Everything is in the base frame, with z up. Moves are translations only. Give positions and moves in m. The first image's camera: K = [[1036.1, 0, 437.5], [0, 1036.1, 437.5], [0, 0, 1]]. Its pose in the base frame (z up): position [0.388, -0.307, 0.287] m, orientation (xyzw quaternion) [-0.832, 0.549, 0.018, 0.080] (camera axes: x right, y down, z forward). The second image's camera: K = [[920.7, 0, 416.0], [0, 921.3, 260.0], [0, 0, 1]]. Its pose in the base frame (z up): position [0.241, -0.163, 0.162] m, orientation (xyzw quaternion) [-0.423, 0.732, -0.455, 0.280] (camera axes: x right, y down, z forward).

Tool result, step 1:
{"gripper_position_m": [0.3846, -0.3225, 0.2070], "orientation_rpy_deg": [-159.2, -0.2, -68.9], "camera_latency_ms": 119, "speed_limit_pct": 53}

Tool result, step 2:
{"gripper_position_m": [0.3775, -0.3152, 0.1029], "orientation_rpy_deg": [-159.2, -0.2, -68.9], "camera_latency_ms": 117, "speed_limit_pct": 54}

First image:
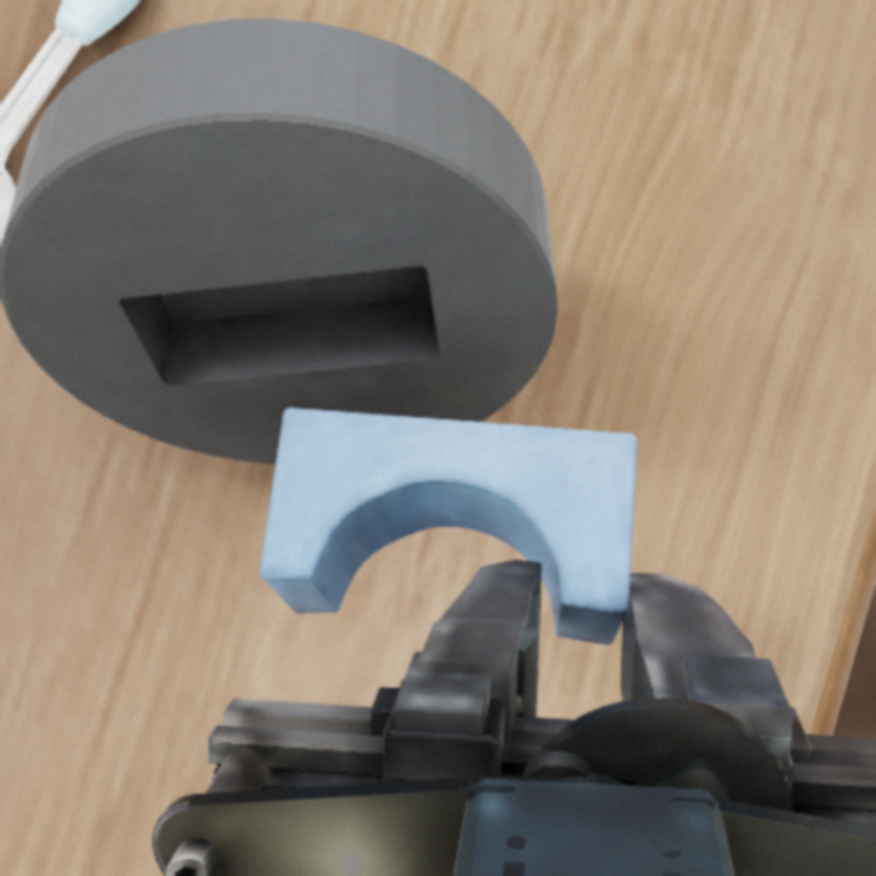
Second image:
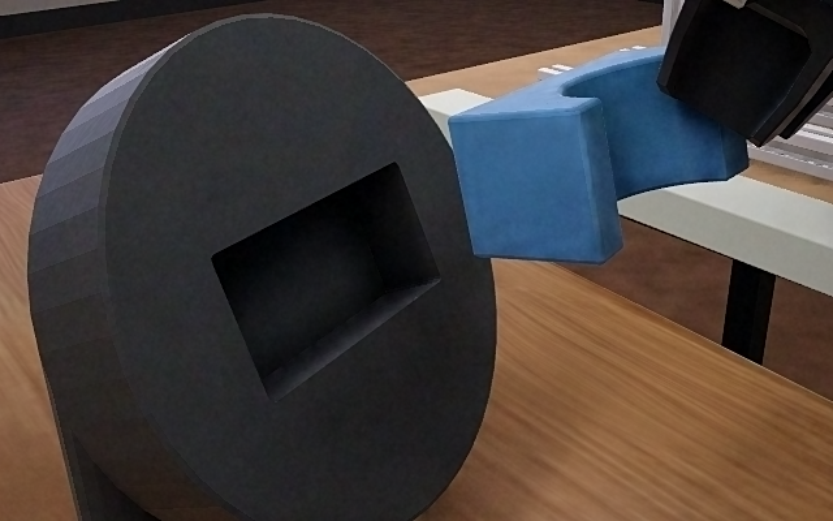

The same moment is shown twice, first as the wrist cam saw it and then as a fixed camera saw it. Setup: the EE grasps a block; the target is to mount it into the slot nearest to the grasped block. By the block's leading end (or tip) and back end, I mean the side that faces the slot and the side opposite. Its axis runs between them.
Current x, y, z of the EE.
[0.3775, -0.3152, 0.1029]

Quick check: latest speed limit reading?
54%

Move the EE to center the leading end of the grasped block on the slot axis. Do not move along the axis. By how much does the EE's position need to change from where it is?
[-0.0201, 0.0314, -0.0061]

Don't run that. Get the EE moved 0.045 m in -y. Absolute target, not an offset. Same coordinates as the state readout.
[0.3775, -0.3602, 0.1029]

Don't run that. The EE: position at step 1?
[0.3846, -0.3225, 0.2070]
